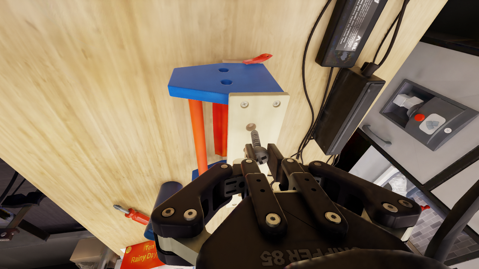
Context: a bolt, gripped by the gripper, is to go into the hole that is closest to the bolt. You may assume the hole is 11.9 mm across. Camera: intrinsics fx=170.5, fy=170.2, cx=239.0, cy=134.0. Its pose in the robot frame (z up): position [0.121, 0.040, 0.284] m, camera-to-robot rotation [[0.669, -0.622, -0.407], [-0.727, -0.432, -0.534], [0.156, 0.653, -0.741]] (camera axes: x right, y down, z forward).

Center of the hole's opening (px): x=251, y=127
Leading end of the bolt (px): x=254, y=131
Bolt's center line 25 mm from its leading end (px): x=256, y=143
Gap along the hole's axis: 6.6 mm
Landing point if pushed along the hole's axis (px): x=252, y=128
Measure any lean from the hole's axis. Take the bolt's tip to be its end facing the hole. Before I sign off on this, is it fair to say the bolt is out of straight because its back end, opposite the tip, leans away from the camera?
No
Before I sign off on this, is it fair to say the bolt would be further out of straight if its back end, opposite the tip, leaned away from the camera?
No
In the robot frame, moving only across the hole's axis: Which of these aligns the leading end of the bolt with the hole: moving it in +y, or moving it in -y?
+y
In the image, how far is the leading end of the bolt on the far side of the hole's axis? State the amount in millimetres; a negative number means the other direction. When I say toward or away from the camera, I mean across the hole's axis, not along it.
2.0
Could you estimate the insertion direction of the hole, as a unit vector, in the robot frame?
[0.00, 0.00, -1.00]
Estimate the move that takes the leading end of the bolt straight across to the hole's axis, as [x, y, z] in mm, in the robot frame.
[-0.6, 2.7, 0.0]
